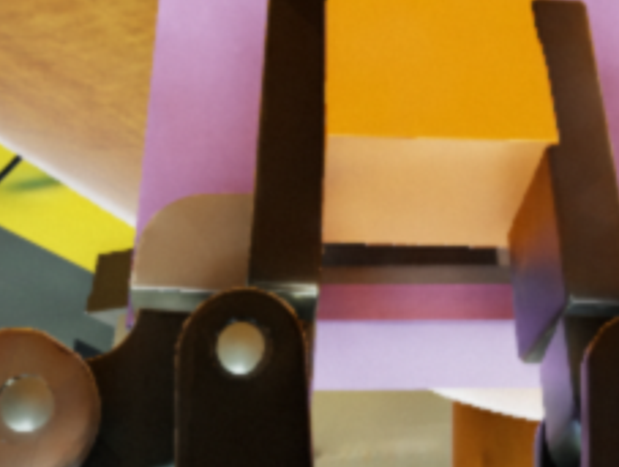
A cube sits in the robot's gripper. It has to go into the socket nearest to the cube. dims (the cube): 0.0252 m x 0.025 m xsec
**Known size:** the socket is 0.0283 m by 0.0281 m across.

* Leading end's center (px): (412, 154)
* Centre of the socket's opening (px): (408, 166)
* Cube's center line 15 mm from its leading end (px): (425, 91)
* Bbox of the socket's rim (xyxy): [309, 77, 517, 266]
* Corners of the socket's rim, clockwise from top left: (310, 78), (495, 77), (517, 265), (309, 266)
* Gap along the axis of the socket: 13 mm
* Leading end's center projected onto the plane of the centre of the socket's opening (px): (405, 194)
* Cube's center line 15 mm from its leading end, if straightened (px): (421, 101)
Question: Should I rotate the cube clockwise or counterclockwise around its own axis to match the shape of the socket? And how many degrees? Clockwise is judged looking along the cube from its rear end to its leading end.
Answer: 0.9° counterclockwise
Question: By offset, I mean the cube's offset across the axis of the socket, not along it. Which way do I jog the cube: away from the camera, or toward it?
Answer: away
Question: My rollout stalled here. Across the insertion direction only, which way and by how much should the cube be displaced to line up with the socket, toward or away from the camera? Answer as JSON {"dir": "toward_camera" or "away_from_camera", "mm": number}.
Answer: {"dir": "away_from_camera", "mm": 4}
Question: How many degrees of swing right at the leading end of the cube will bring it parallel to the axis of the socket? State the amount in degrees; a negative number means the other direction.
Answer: +1.2
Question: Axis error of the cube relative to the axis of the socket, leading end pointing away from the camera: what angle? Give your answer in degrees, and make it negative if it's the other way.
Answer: -5.6
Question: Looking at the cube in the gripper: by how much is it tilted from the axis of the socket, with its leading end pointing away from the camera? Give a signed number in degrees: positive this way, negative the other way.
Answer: -5.6
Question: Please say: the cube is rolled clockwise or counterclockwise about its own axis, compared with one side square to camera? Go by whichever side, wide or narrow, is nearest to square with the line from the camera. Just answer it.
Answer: Counterclockwise
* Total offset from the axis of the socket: 4 mm
